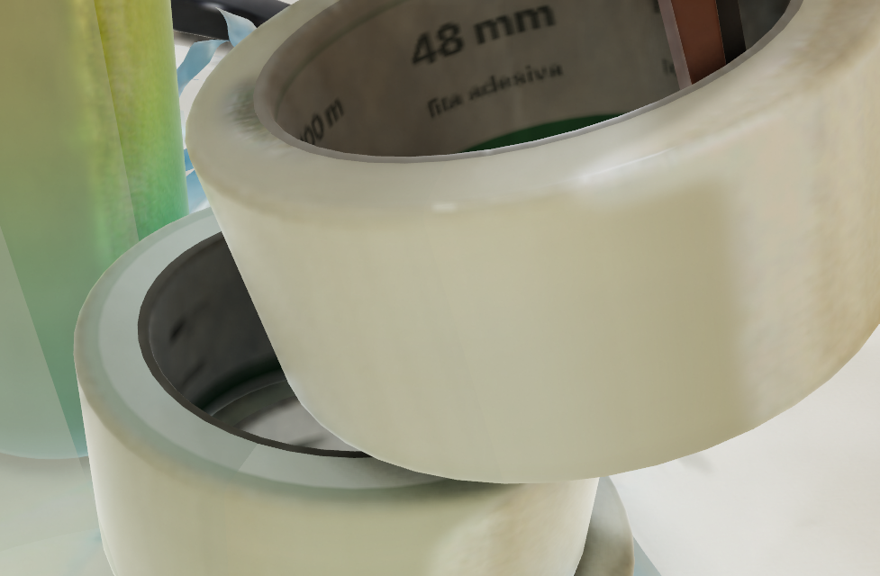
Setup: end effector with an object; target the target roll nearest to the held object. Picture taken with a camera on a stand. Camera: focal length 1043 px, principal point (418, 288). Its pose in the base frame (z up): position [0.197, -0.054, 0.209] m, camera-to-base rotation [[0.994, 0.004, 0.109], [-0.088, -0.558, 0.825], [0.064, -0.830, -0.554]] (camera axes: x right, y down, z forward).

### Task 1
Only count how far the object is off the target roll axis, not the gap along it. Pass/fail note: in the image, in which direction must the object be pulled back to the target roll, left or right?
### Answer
Left

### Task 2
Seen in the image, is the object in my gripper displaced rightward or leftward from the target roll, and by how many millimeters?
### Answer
Rightward, 38.6 mm

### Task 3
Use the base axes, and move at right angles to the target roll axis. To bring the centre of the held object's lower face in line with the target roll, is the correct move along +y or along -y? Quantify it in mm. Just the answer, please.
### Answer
+y, 12.9 mm

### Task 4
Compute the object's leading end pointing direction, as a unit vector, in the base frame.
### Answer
[0.32, -0.01, -0.95]

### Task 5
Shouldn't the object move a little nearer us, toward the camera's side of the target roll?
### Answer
No

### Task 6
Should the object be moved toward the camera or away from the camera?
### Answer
away from the camera

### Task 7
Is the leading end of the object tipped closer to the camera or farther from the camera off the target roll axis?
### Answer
farther

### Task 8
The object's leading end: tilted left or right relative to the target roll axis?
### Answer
right

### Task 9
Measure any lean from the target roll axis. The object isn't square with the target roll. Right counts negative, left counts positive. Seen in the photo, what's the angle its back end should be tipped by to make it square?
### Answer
-18°
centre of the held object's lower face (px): (569, 261)
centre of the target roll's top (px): (354, 312)
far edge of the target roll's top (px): (385, 186)
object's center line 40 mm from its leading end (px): (523, 55)
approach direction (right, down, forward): [-0.06, 0.83, 0.55]
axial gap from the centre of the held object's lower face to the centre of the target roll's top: 20.2 mm
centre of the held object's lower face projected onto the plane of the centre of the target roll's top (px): (553, 352)
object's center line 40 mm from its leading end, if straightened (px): (606, 46)
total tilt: 19°
